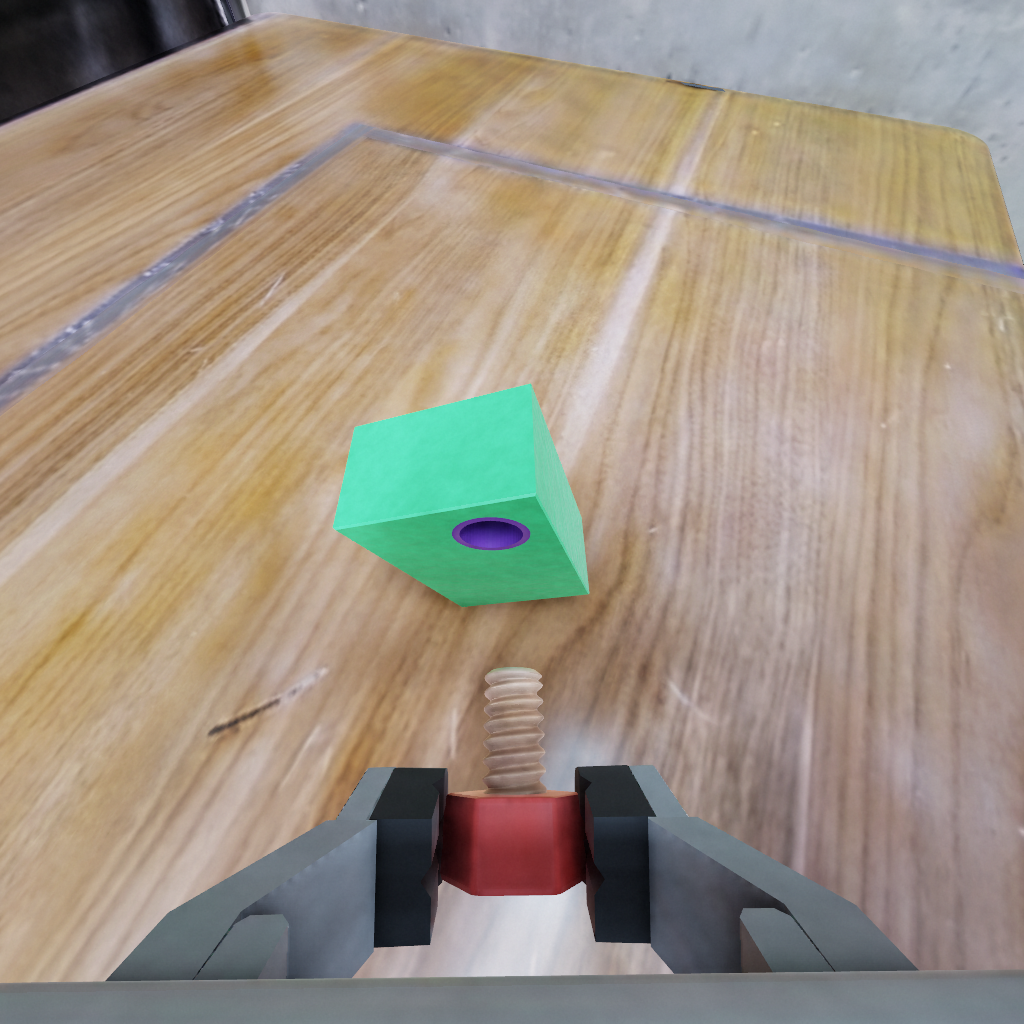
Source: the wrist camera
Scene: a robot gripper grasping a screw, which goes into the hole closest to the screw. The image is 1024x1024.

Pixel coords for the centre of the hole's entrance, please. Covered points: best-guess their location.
(491, 535)

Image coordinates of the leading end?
(513, 671)

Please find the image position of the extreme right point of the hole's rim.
(523, 535)

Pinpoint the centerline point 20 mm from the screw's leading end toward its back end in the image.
(514, 783)

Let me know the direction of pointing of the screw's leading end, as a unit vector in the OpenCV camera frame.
[0.00, -0.85, 0.53]

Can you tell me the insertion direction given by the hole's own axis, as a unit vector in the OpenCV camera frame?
[-0.01, -0.88, 0.47]

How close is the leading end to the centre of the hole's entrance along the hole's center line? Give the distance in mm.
28.6 mm

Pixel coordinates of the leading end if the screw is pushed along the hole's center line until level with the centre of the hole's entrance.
(511, 548)

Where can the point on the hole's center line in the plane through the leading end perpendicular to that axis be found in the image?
(489, 666)

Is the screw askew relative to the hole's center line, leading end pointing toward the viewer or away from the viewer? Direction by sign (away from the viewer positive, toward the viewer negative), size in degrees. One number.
4

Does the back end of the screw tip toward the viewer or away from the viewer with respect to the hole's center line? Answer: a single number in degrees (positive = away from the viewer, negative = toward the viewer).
-4

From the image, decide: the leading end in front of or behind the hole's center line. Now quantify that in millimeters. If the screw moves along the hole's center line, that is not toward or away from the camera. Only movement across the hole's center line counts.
Behind, 7.8 mm

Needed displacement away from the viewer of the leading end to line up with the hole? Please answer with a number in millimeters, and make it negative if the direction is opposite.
-7.8

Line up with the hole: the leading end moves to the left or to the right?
Left
